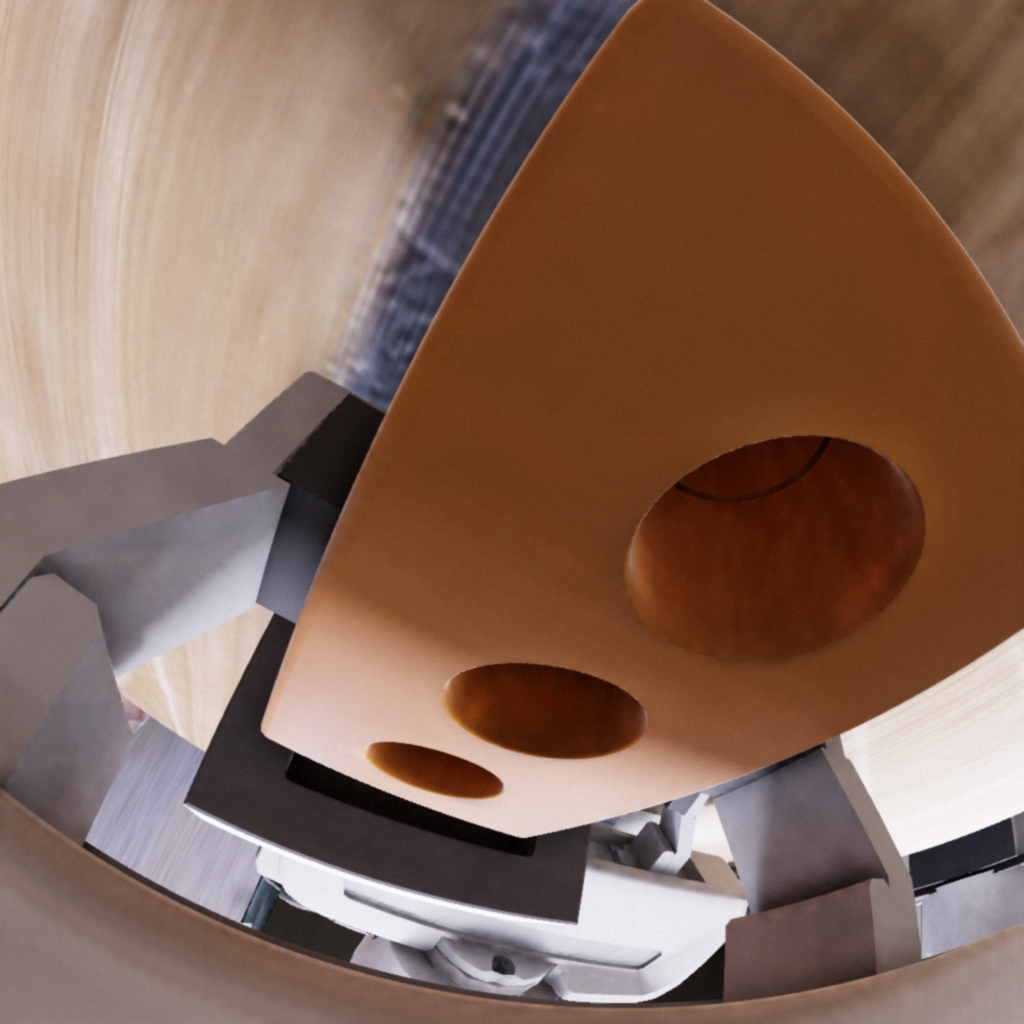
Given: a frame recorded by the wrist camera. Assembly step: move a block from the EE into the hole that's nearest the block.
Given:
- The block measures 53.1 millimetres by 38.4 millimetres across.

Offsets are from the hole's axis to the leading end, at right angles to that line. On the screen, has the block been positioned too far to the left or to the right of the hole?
It has been positioned too far to the left.
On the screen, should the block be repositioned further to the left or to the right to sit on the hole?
It should be repositioned further to the right.
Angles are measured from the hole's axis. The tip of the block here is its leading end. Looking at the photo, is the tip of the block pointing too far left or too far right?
It's pointing too far left.
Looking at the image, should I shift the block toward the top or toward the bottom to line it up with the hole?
Shift it toward the bottom of the image.
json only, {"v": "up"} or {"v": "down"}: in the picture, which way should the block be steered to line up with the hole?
{"v": "down"}
